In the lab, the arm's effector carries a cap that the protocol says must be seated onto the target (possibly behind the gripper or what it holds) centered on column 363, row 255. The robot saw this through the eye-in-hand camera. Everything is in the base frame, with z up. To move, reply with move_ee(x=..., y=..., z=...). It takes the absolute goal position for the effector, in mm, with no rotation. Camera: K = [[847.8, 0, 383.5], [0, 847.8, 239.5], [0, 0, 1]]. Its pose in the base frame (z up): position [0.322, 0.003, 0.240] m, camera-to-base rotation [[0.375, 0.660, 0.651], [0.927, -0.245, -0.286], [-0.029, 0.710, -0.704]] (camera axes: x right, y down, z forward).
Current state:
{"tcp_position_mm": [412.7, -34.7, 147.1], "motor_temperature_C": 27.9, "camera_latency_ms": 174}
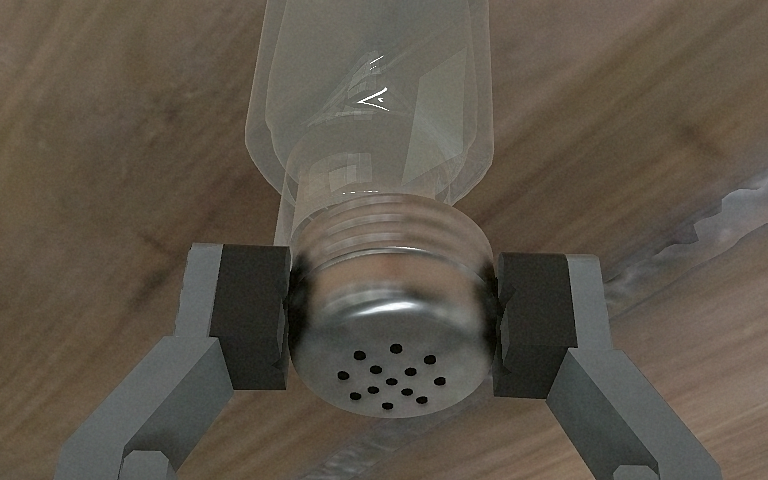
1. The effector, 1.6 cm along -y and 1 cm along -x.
move_ee(x=402.7, y=-50.7, z=147.1)
